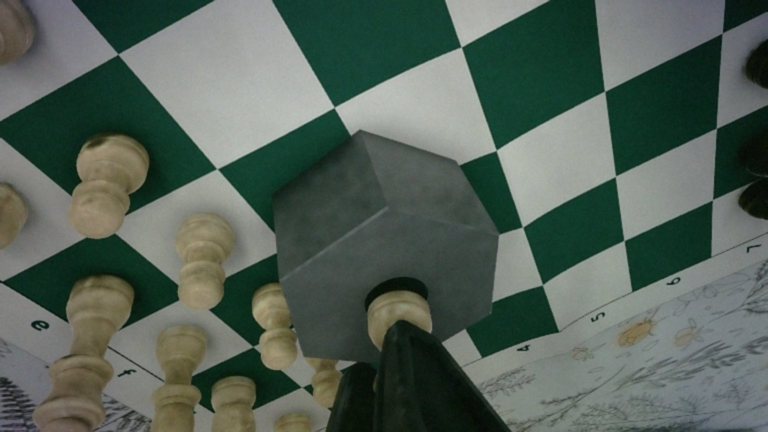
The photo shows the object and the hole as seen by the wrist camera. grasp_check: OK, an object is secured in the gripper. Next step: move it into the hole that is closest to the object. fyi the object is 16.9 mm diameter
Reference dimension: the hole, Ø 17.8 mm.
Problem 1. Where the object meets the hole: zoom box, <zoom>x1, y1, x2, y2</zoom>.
<zoom>340, 220, 470, 350</zoom>
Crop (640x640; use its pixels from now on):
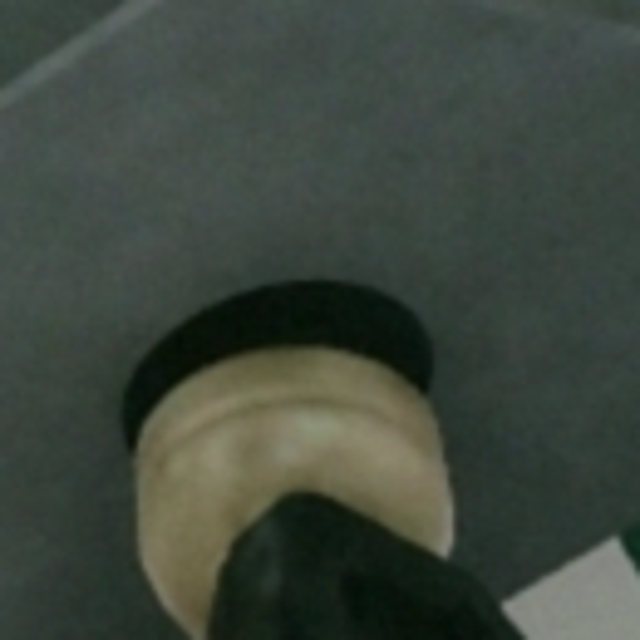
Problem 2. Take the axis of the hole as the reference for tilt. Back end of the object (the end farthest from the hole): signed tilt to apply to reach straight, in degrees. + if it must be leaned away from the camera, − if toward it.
7°
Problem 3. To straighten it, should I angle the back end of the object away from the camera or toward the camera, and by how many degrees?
Away from the camera, 7 degrees
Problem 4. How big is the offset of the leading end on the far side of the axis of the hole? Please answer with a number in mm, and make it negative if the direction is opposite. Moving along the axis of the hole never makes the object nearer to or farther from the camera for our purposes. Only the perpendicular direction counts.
2
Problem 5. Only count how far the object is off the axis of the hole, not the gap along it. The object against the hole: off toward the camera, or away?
away
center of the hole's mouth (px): [278, 393]
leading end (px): [287, 453]
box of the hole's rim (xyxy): [121, 280, 432, 498]
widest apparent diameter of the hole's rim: 321 px
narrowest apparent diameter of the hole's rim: 204 px
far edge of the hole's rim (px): [307, 487]
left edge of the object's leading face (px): [140, 483]
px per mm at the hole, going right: 18.0
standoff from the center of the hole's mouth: 2 mm
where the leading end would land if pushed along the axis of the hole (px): [278, 422]
